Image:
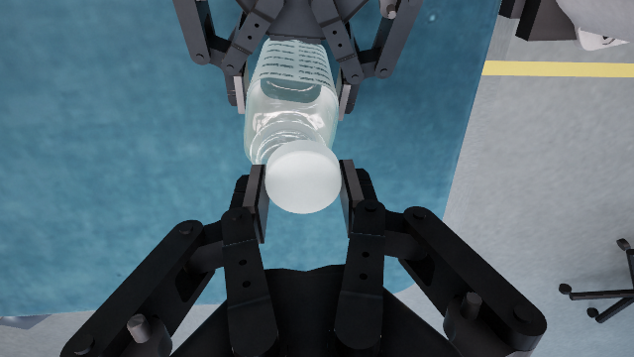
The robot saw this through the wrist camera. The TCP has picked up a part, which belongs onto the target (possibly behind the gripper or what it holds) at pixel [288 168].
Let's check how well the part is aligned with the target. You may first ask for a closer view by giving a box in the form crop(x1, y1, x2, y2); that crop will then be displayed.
crop(200, 80, 370, 250)
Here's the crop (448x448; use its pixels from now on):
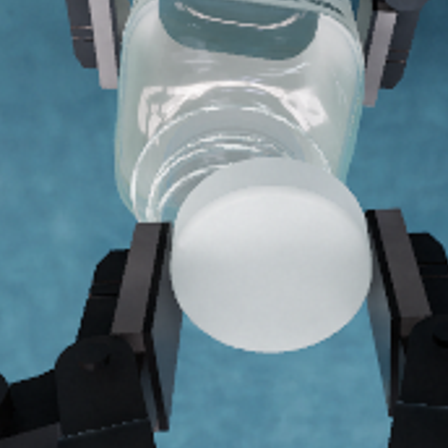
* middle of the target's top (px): (232, 233)
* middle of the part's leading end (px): (271, 243)
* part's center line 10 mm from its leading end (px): (271, 272)
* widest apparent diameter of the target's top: 157 px
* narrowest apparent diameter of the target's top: 130 px
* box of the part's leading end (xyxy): [173, 156, 367, 320]
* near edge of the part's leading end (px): (272, 156)
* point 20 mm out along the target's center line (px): (230, 293)
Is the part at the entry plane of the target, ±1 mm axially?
no
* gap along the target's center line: 5 mm
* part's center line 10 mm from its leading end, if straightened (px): (271, 272)
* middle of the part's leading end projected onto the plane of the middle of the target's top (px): (270, 229)
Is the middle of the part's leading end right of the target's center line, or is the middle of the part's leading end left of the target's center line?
right
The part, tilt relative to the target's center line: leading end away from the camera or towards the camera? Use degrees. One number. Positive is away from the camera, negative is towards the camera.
1
